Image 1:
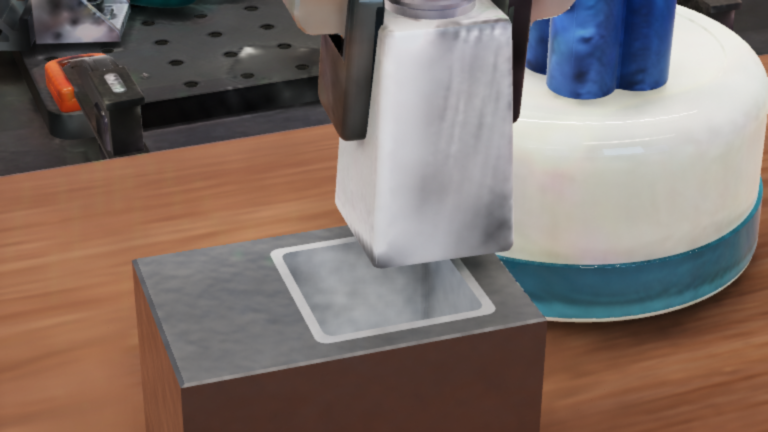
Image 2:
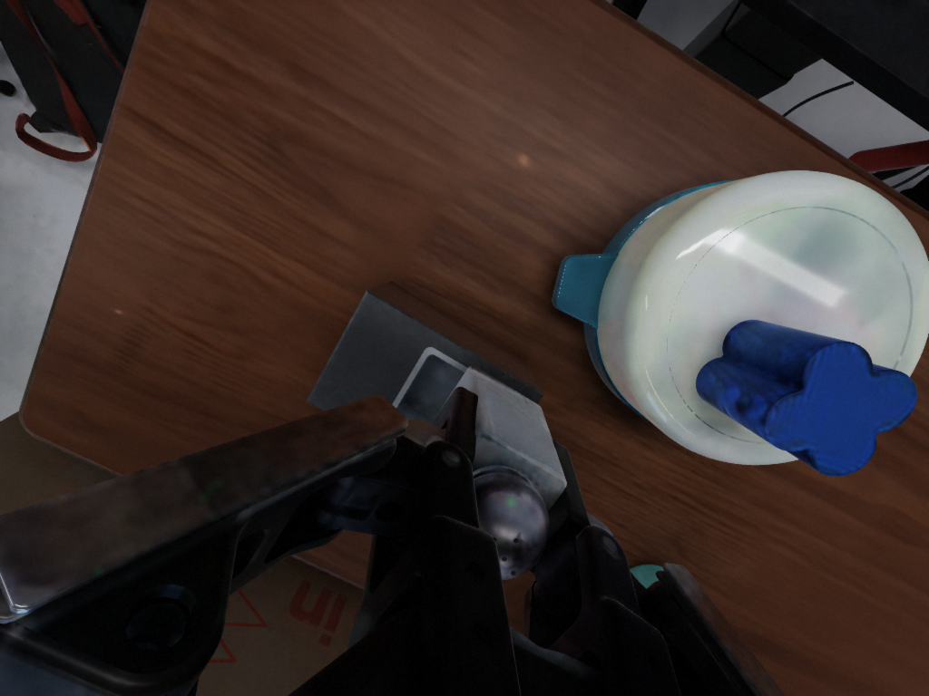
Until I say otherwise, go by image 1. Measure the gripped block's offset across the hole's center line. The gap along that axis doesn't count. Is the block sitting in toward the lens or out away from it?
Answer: out
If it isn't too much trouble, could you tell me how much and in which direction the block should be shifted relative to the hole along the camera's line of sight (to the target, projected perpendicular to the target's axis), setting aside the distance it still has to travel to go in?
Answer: 12.2 mm toward the camera
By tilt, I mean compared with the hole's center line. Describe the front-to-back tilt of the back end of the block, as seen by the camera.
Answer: Leaning away from the camera
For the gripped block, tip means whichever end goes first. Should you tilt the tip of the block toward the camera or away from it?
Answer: away
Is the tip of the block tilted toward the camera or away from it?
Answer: toward
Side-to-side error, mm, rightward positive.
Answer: 9.9 mm
